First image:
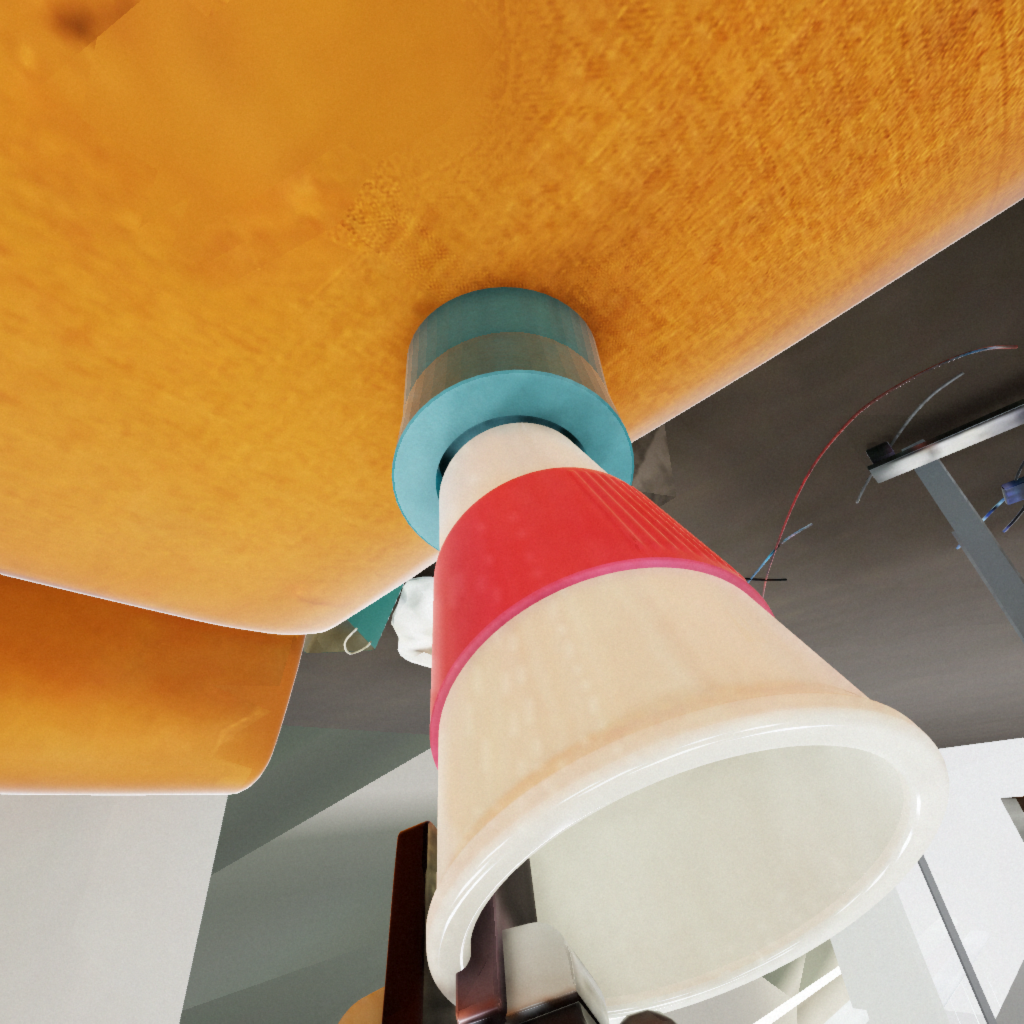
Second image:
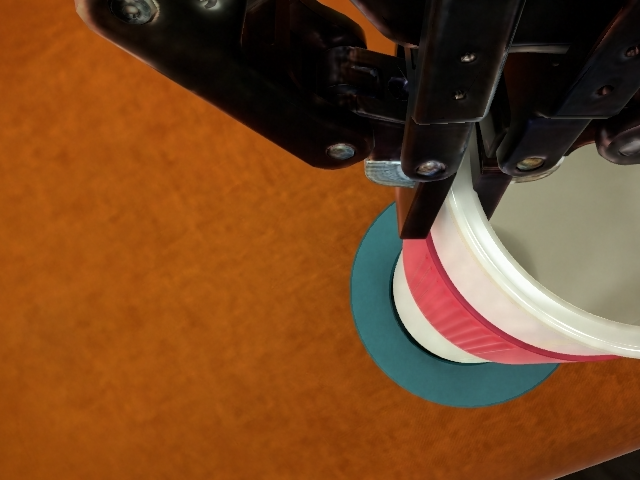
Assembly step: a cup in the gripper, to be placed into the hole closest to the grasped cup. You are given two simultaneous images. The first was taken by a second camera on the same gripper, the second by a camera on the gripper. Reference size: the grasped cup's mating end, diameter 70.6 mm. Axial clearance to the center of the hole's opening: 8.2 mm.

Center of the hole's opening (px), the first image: (514, 485)
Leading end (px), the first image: (516, 496)
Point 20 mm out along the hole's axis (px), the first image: (517, 513)
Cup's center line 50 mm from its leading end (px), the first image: (543, 556)
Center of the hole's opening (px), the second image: (463, 290)
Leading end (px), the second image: (465, 289)
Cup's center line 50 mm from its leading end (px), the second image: (497, 264)
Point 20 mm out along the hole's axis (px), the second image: (466, 287)
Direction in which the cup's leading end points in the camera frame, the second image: [-0.03, 0.27, 0.96]
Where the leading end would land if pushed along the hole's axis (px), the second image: (464, 290)
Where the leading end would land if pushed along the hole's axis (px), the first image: (515, 485)
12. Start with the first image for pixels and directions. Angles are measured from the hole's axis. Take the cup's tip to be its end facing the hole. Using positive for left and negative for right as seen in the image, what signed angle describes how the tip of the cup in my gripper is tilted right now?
7.9°
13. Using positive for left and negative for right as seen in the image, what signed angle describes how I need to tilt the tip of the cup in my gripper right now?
-7.9°
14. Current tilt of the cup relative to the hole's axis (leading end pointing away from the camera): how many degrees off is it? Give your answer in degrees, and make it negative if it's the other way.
10.4
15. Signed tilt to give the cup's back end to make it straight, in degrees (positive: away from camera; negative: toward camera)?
+10.4°
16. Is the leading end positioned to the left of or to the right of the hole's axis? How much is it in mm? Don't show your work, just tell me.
Right, 0.3 mm
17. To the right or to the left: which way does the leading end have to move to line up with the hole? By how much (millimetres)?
Left, 0.3 mm
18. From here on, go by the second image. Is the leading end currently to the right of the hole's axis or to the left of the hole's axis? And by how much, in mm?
Right, 0.3 mm
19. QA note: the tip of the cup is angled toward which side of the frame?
Left
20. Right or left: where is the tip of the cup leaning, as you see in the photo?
left
